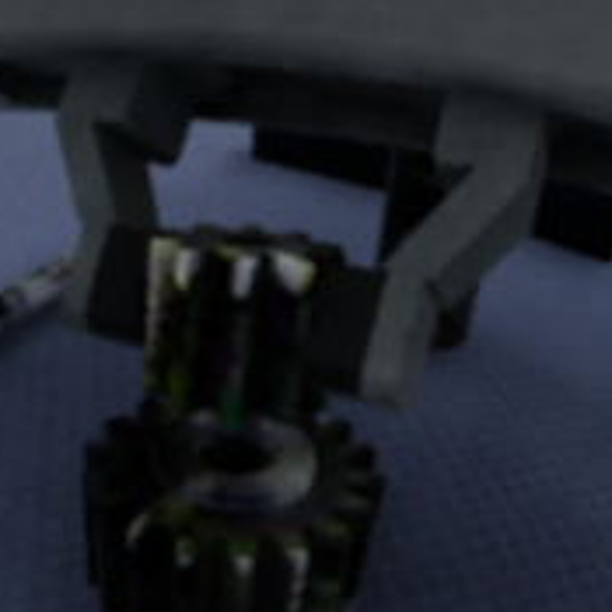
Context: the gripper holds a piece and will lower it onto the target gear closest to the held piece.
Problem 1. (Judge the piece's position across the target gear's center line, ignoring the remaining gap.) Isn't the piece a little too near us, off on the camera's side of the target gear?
No

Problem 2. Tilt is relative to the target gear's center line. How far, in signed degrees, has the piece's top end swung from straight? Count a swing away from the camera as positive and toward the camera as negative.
+9°

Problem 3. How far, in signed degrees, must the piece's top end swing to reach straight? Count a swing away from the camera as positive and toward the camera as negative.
-9°

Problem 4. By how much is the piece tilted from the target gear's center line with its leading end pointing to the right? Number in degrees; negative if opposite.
0

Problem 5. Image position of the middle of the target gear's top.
[234, 449]

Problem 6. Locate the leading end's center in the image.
[236, 391]

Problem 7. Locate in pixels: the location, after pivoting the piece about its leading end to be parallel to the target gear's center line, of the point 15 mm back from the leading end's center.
[243, 308]

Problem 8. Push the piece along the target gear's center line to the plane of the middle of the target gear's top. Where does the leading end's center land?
[232, 436]
